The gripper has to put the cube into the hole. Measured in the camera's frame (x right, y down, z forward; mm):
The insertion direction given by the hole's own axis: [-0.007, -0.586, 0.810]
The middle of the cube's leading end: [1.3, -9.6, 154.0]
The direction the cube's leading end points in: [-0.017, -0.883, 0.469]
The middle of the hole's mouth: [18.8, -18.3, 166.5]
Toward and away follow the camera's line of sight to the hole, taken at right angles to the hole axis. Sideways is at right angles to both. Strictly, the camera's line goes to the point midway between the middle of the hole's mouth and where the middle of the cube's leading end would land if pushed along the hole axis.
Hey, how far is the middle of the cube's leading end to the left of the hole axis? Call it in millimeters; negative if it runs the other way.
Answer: 17
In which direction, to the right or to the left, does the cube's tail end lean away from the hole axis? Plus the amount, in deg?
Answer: Left, 3 degrees
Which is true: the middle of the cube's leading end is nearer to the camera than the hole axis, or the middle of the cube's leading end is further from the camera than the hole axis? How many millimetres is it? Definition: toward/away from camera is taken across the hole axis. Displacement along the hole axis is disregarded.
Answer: Nearer, 3 mm
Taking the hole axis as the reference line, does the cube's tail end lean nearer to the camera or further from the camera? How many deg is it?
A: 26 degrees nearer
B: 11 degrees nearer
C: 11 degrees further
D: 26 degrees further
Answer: D
